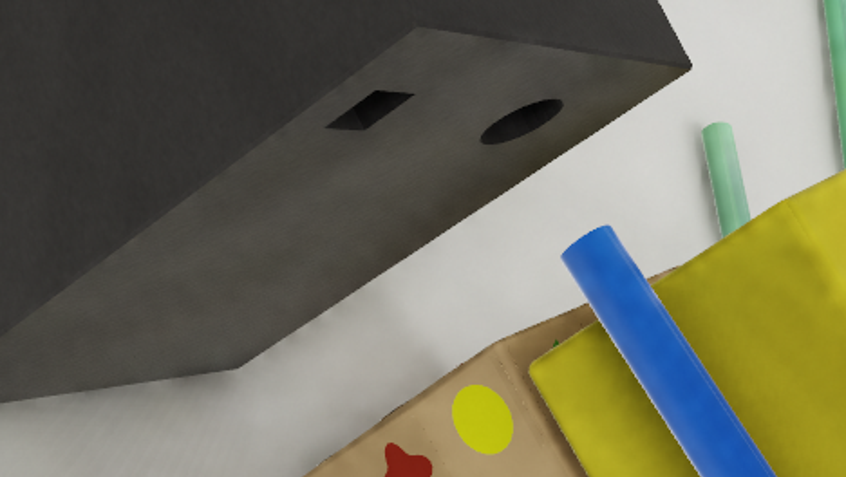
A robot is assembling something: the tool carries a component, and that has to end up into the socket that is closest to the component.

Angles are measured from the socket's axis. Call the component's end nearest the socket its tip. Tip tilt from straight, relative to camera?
5° away from the camera.

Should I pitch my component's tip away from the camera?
No.

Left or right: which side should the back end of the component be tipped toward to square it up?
Left

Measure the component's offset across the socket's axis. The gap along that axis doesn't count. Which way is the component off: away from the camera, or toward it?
toward
